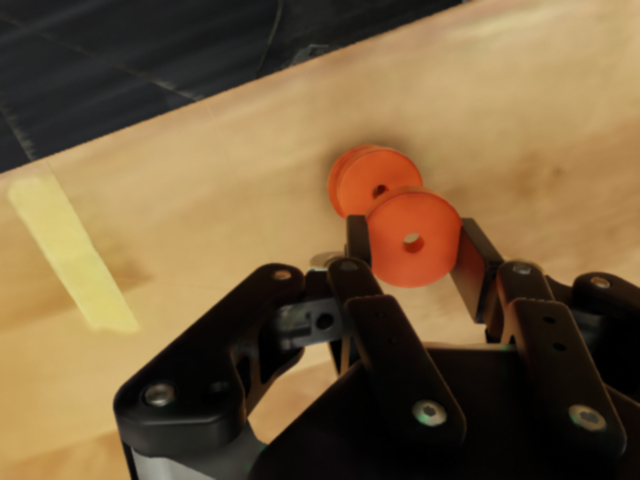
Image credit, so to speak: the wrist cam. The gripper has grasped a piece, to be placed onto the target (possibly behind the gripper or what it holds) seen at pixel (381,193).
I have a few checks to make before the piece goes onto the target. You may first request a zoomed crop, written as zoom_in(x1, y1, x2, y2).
zoom_in(320, 160, 510, 350)
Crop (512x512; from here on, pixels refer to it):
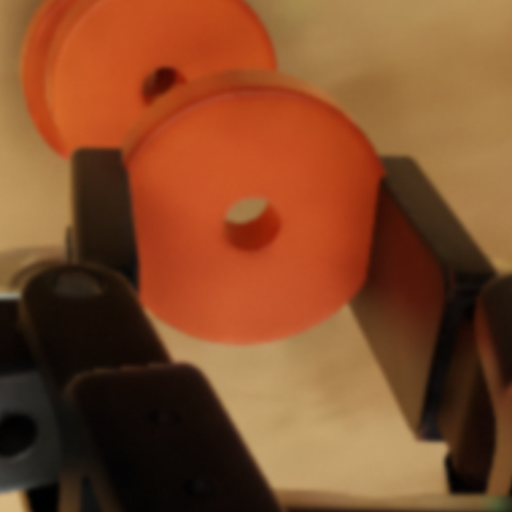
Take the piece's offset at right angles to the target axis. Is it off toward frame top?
No
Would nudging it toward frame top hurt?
No
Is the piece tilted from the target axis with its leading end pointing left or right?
Right
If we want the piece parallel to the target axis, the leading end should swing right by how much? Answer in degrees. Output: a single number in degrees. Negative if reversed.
-5
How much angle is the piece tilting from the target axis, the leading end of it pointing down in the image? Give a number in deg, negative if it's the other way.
-1
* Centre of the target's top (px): [165, 89]
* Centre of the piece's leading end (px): [238, 195]
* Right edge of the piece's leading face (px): [371, 197]
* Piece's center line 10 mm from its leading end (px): [249, 222]
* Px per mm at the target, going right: 6.2
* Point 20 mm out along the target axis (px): [190, 123]
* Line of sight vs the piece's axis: 23°
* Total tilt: 5°
